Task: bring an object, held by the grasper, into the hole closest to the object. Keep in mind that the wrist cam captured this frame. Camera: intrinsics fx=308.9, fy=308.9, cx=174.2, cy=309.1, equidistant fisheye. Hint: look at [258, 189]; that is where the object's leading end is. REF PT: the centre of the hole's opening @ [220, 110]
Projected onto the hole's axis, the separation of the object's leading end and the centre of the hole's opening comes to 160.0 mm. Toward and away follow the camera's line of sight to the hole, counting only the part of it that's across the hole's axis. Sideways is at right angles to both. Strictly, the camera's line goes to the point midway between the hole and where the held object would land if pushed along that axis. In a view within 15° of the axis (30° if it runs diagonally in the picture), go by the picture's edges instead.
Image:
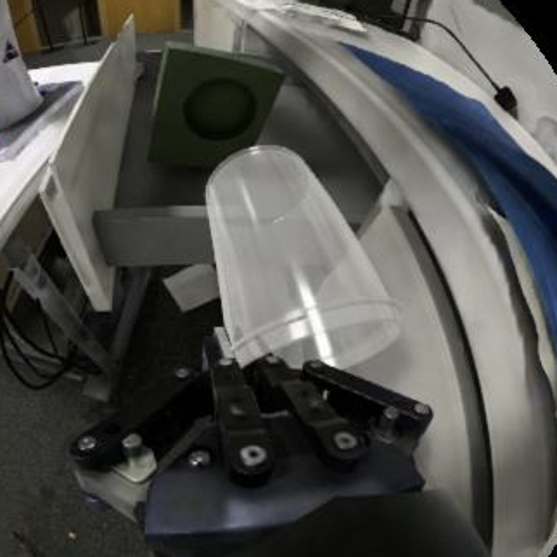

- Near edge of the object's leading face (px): [240, 149]
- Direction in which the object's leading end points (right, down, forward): [-0.11, -0.88, 0.46]
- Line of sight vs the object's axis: 45°
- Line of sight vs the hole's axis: 29°
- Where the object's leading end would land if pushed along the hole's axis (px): [215, 98]
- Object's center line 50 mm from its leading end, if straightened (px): [279, 241]
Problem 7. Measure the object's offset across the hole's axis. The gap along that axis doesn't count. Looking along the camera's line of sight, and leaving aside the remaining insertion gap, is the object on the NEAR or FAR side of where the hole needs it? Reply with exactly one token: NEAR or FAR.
NEAR
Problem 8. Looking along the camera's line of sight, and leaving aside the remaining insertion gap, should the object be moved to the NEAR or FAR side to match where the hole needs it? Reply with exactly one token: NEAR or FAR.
FAR
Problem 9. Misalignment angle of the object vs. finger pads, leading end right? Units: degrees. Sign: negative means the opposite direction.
-5
